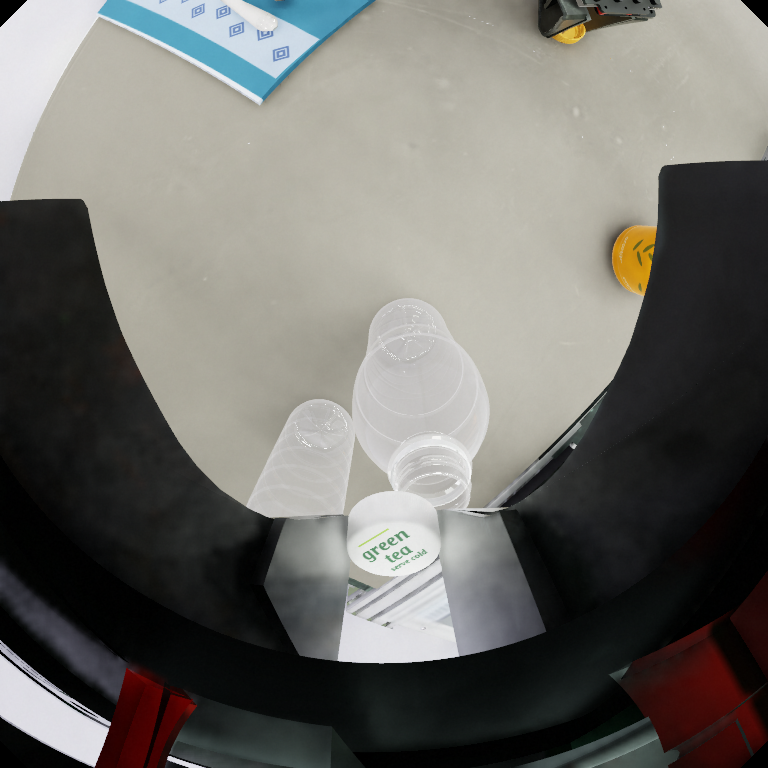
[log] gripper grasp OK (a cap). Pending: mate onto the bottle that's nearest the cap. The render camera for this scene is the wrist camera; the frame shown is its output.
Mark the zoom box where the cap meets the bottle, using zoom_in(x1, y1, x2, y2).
zoom_in(230, 320, 510, 600)
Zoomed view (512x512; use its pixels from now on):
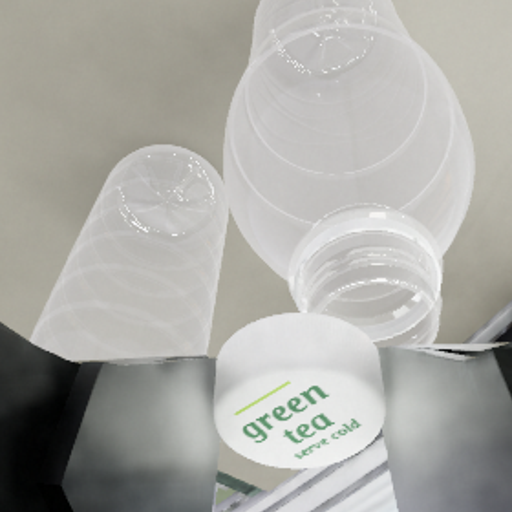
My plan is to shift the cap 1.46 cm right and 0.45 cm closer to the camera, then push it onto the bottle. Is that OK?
Yes. It's already straight, so go ahead.
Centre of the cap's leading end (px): (298, 372)
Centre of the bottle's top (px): (374, 329)
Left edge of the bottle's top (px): (307, 335)
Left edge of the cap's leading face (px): (216, 377)
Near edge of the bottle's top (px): (372, 277)
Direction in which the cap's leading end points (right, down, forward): [-0.01, -0.42, 0.91]
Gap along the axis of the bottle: 0.51 cm
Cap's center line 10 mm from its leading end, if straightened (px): (298, 412)
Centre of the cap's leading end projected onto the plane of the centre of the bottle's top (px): (298, 353)
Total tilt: 2°
